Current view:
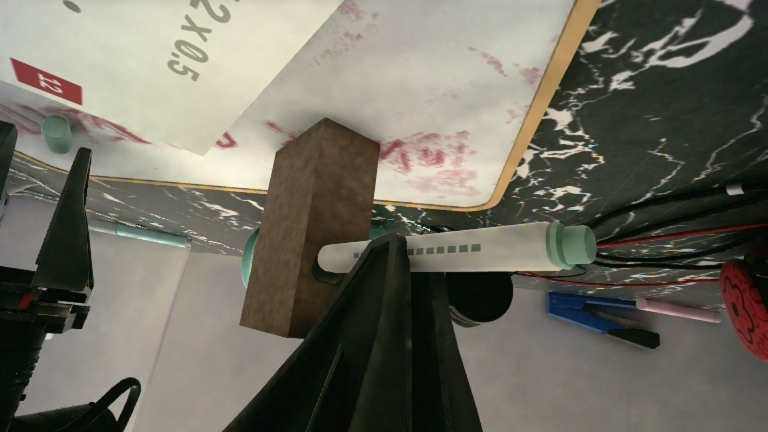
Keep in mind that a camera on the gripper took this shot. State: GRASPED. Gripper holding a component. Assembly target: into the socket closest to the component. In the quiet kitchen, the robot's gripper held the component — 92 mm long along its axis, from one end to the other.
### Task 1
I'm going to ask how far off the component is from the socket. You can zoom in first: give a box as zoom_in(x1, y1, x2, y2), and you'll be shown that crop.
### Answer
zoom_in(260, 210, 360, 310)
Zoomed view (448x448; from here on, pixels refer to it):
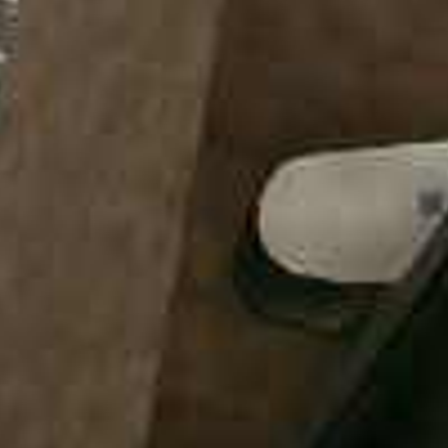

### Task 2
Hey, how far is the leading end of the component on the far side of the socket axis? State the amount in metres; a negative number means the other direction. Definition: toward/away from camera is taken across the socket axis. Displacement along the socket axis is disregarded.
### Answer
-0.0025

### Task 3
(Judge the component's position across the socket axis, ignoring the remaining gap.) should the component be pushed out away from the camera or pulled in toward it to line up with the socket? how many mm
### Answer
pushed out away from the camera, 2.5 mm

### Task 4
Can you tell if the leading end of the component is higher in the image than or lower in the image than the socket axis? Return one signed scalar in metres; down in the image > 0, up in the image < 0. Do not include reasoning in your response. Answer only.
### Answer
-0.0038

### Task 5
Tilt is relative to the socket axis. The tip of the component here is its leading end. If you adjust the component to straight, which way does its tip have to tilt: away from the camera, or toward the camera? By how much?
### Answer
Away from the camera, 4.0 degrees

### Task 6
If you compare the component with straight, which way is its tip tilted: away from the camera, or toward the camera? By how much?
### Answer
Toward the camera, 4.0 degrees

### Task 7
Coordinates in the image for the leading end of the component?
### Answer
[316, 220]

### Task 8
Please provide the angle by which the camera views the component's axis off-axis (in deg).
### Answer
35.3 degrees

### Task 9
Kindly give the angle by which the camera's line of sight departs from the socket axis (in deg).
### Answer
30.9 degrees

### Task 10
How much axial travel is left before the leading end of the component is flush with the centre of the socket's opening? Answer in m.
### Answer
0.0058 m

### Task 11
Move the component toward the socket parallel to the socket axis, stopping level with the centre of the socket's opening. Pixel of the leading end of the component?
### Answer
[282, 223]

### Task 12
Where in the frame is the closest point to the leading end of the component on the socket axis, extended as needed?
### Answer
[343, 261]

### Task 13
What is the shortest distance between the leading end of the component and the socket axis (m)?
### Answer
0.0046 m
